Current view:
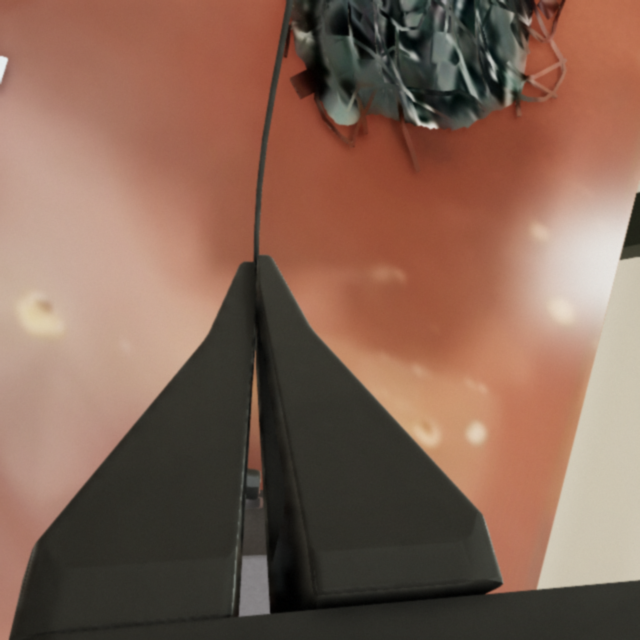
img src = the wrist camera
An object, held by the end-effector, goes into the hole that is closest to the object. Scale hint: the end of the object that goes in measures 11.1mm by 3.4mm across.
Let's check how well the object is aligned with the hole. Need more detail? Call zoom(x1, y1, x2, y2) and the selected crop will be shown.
zoom(200, 430, 300, 530)
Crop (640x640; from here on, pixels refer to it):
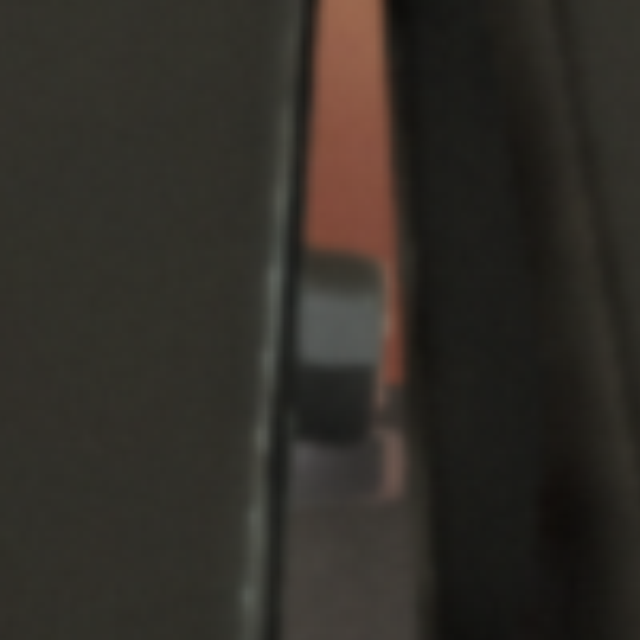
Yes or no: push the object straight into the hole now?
No. Tilt the object's back end 3° left and 10° away from the camera, pivoting on its leading end. Twist it 9° counterclockwise, as seen from its back end. Move the object 0.16 cm towards the camera. Then push it straight in.
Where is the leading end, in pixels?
[267, 418]
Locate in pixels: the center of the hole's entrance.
[259, 466]
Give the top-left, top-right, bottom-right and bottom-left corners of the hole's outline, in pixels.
[136, 436], [386, 432], [385, 497], [127, 502]
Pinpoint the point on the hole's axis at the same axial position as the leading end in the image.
[260, 441]
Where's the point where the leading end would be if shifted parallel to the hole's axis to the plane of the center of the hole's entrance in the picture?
[266, 443]
